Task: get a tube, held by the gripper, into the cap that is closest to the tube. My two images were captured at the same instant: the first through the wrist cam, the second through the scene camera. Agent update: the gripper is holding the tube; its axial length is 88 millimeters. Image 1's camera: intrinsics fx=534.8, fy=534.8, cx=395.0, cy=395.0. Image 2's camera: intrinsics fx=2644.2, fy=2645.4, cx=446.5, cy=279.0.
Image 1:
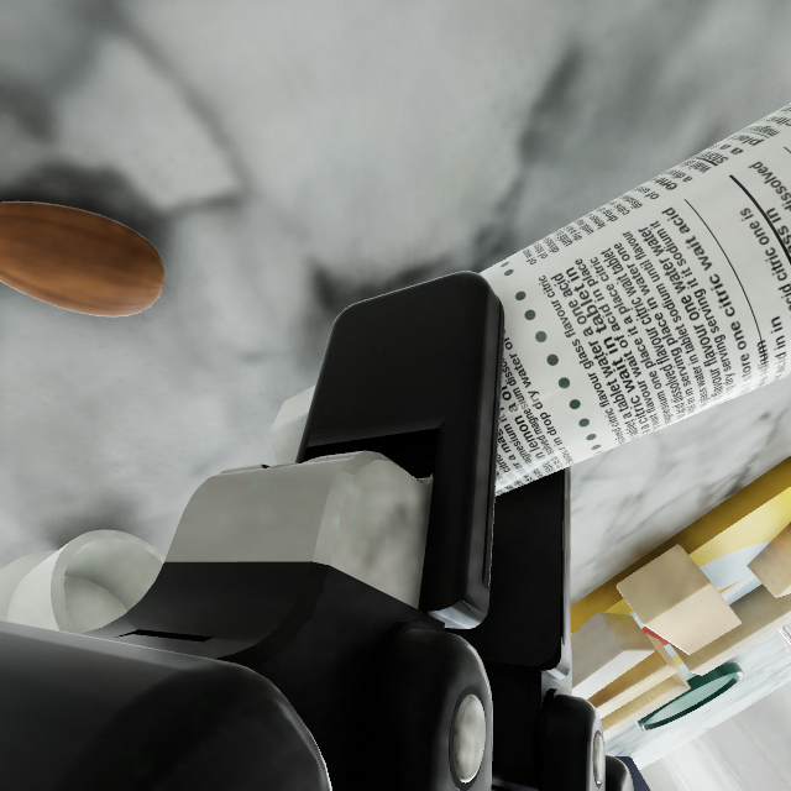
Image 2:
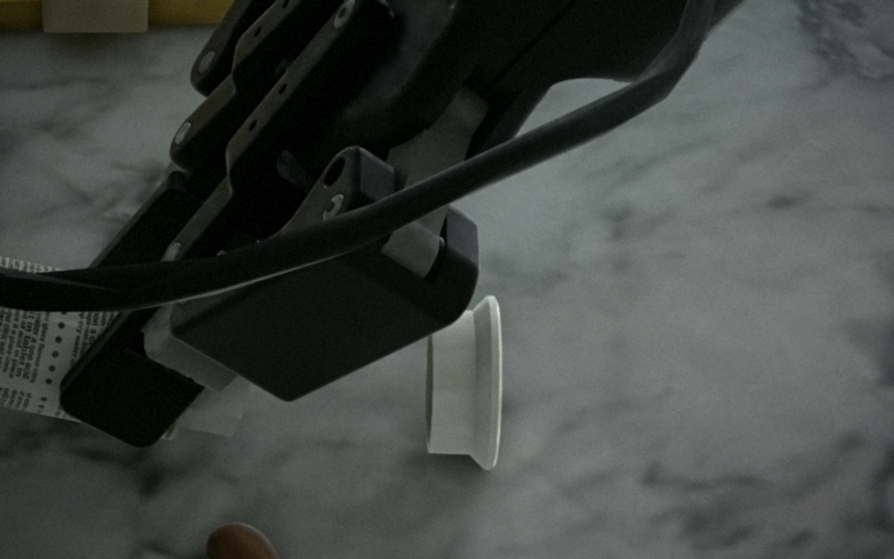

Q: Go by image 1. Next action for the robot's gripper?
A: Tilt the tube's back end 10° toward the top of the picture and 10° further from the camera, pivoting on its leading end. Shift the tube 1.5 mm nearer to the camera. Then slide it straight in.
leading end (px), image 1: (318, 470)
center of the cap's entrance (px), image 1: (134, 605)
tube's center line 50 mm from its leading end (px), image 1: (632, 319)
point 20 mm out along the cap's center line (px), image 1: (228, 535)
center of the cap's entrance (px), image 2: (429, 382)
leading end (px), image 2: (243, 379)
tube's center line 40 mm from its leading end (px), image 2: (47, 338)
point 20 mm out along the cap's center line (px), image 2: (330, 380)
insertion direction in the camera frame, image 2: [1.00, 0.02, 0.06]
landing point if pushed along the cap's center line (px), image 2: (429, 381)
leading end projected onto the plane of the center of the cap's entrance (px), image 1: (140, 602)
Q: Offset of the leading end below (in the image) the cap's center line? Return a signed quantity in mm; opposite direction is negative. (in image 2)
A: -0.1
